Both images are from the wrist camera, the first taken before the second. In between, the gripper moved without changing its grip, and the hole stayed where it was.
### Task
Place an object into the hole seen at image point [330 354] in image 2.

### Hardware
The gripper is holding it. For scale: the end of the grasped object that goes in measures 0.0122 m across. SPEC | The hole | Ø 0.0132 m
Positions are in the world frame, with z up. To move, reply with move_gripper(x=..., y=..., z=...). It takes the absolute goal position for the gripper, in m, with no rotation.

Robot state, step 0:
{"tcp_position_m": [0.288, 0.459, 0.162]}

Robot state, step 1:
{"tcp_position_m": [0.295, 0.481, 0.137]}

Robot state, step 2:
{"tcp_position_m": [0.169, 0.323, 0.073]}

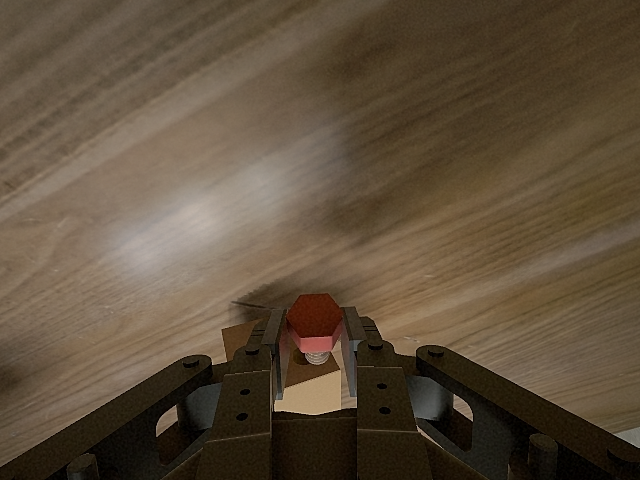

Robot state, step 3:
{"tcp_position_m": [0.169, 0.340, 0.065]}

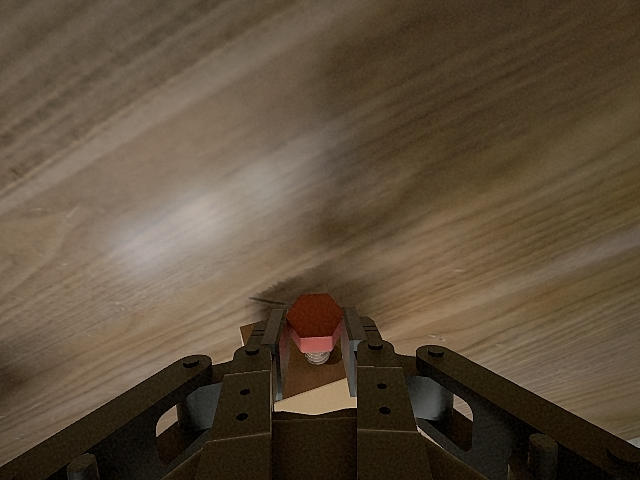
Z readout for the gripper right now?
0.065
